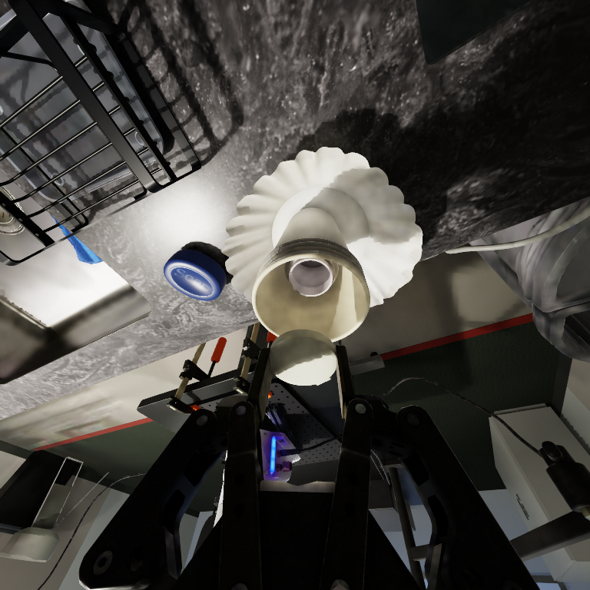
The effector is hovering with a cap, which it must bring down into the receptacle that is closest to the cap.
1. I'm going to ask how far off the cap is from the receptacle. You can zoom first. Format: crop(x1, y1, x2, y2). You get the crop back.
crop(200, 230, 430, 460)
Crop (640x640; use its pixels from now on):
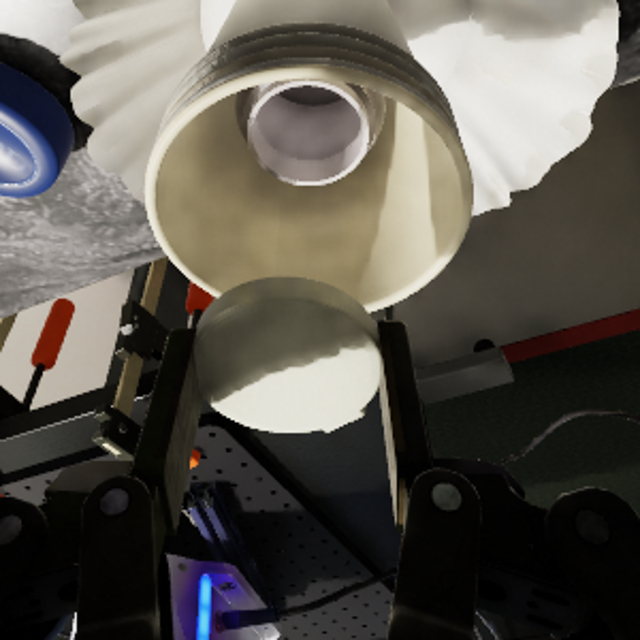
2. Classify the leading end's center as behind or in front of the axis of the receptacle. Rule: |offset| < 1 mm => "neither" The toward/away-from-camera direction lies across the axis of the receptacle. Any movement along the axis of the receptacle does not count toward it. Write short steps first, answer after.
Leading end at x=286, y=346, receptacle at x=305, y=212
Gap along the axis ≈ 33.9 mm
Pushed straight in, it lands at x=289, y=247
Its miss has a component of 34.8 px away from the viewer
Scale that way ≈ 2.79 px/mm
Offset = 34.8 / 2.79 = 12.5 mm
=> Behind
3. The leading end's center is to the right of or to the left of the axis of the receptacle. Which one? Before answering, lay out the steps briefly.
Leading end at x=286, y=346, receptacle at x=305, y=212
Gap along the axis ≈ 33.9 mm
Pushed straight in, it lands at x=289, y=247
Its miss has a component of 15.5 px to the left
Scale that way ≈ 3.73 px/mm
Offset = 15.5 / 3.73 = 4.2 mm
=> Left
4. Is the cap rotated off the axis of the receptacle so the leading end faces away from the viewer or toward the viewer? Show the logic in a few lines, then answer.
If it were straight, the cap would be seen about 51° from end-on
It's seen about 46° from end-on
Its back end leans 51 - 46 = 5° toward the viewer, so its leading end points away from the viewer
=> Away
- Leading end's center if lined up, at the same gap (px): x=305, y=311
